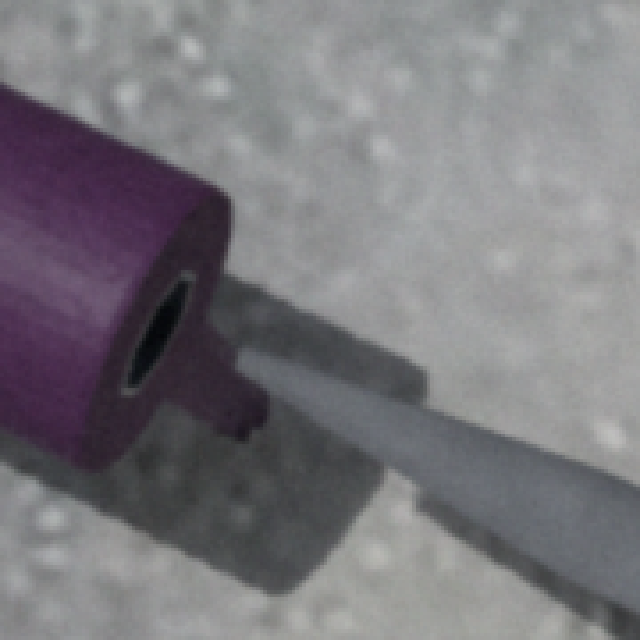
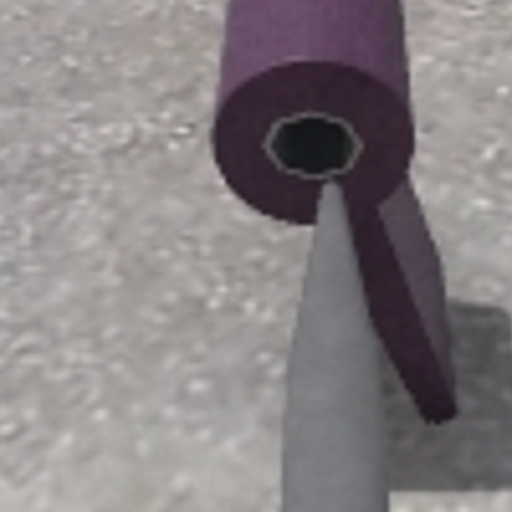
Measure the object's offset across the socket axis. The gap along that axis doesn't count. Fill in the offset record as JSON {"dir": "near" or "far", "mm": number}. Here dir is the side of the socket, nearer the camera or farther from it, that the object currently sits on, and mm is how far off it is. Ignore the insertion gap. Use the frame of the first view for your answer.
{"dir": "far", "mm": 2.4}
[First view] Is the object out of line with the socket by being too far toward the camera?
No
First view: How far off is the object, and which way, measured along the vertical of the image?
1.0 mm toward the top
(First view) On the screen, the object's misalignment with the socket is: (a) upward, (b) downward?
(a) upward
